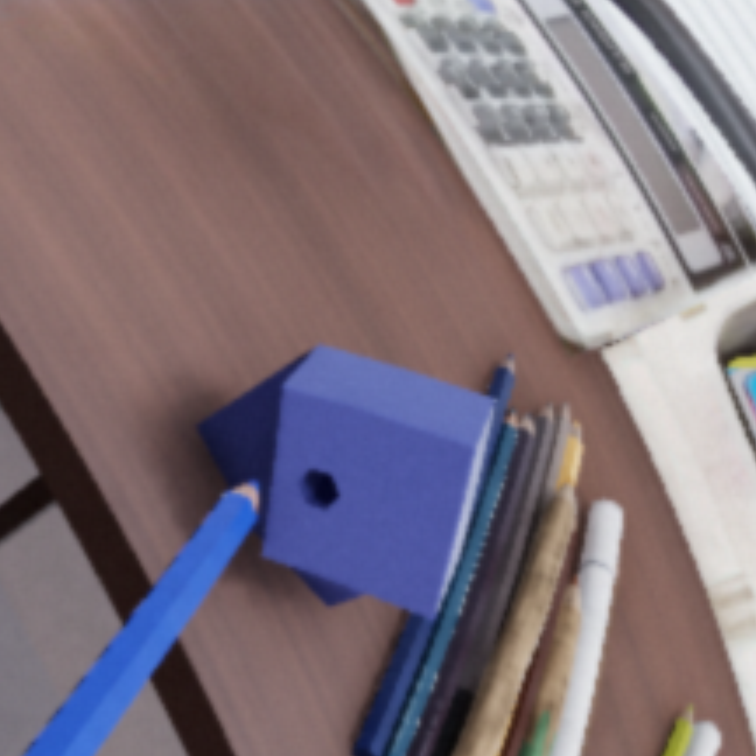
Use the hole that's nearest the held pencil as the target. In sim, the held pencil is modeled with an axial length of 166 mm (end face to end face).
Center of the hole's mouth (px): (318, 489)
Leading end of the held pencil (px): (255, 484)
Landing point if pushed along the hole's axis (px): (285, 446)
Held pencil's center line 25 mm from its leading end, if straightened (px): (205, 545)
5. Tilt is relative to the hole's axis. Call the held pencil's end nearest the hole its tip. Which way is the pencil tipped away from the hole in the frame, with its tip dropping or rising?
dropping
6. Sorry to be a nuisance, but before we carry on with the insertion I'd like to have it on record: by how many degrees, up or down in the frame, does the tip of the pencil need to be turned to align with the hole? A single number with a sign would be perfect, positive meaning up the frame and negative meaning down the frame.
+2°
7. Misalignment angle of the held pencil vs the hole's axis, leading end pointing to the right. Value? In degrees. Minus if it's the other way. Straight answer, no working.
-2
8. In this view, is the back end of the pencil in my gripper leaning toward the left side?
No
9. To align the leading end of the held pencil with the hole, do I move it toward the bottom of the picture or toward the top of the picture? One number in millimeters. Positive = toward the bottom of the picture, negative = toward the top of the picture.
5.0
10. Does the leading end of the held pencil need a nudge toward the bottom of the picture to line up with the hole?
Yes
